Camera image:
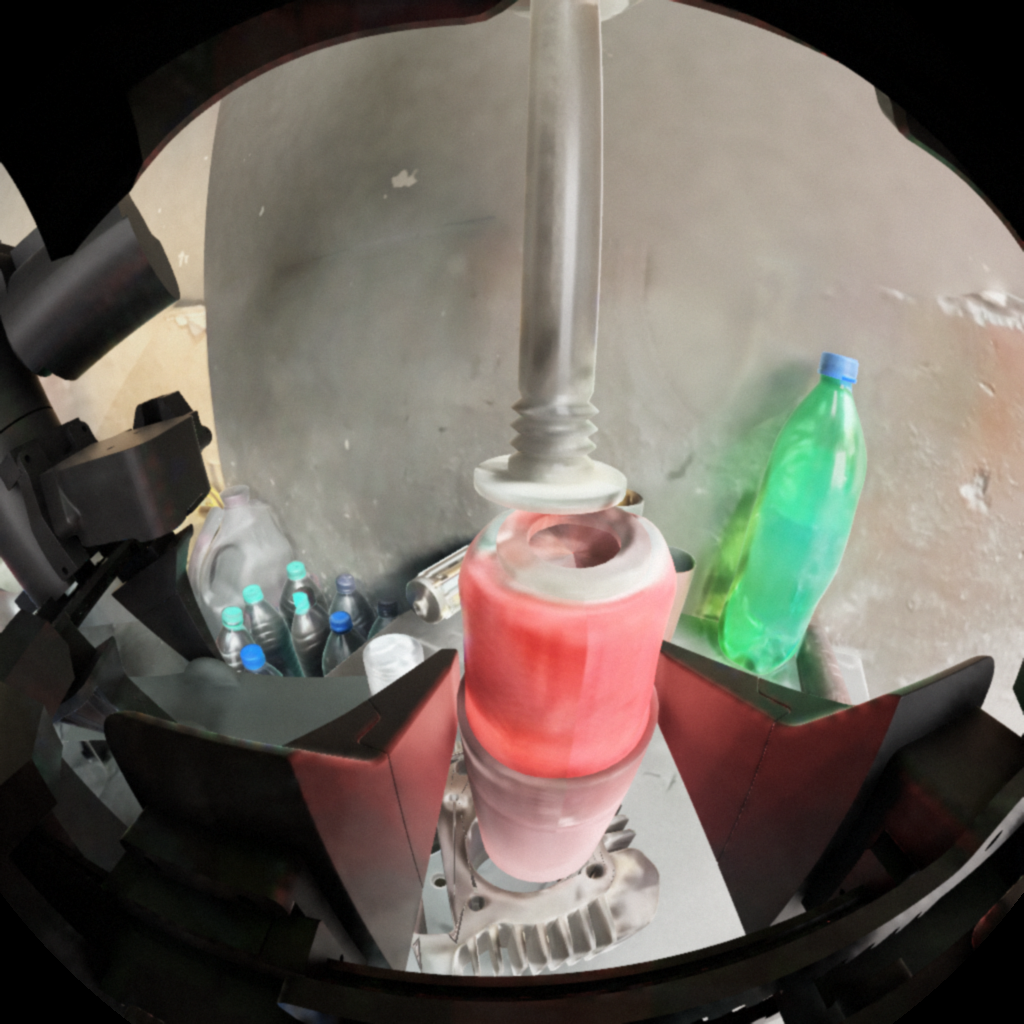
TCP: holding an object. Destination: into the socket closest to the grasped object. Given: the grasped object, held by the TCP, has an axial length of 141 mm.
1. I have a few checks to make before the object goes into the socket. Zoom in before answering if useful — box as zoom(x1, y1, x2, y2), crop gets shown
zoom(310, 390, 870, 950)
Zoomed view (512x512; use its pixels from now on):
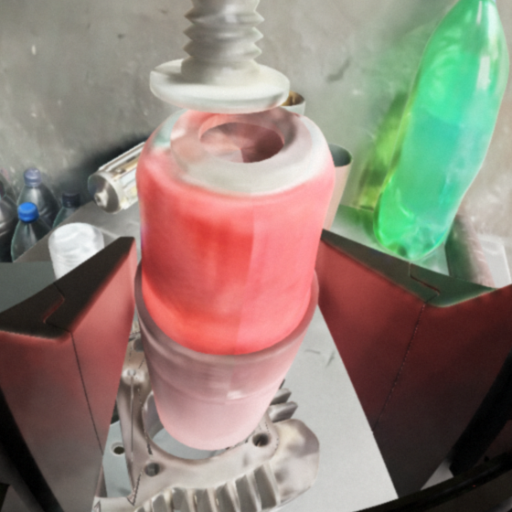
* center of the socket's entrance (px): [194, 414]
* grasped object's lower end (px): [210, 402]
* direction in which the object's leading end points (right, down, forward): [0.00, 0.87, 0.50]
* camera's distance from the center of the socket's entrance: 20.6 cm
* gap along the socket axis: 18.1 mm
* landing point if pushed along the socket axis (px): [206, 416]

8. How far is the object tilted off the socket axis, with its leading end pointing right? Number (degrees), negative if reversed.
1

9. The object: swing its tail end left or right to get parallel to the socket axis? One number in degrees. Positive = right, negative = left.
1

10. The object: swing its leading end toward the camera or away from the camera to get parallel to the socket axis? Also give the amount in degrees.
6° toward

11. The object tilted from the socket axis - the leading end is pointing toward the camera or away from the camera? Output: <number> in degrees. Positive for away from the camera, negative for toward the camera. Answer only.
6
